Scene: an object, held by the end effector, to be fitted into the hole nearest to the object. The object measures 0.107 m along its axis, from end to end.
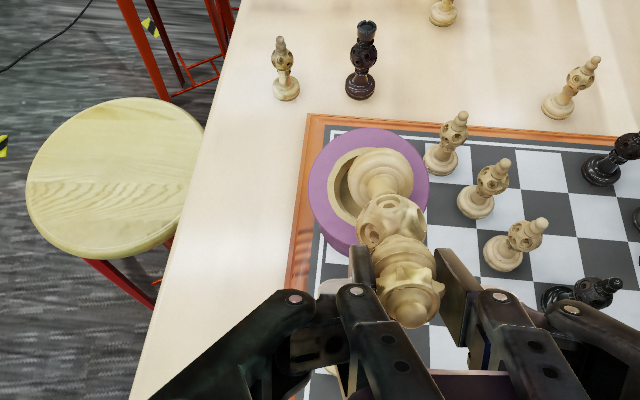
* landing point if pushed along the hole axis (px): [381, 181]
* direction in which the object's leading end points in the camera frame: [0.00, -0.49, 0.87]

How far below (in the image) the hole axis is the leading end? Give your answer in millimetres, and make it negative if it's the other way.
-4

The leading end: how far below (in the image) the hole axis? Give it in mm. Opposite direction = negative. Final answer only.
-4

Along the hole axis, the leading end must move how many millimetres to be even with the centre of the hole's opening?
Can't tell exactly when looking along the axis: probably 12 to 38 mm. A look from the side would help.
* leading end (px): [379, 177]
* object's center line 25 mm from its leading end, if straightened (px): [377, 172]
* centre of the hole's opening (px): [366, 187]
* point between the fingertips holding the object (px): [398, 267]

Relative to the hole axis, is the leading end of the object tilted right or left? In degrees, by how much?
9.1 degrees left

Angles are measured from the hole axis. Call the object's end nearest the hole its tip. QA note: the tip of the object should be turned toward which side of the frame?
Right

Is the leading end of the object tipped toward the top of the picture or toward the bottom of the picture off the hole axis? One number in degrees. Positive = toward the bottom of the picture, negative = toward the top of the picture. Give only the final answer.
-32.3

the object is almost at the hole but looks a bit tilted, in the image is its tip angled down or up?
its tip is angled up.
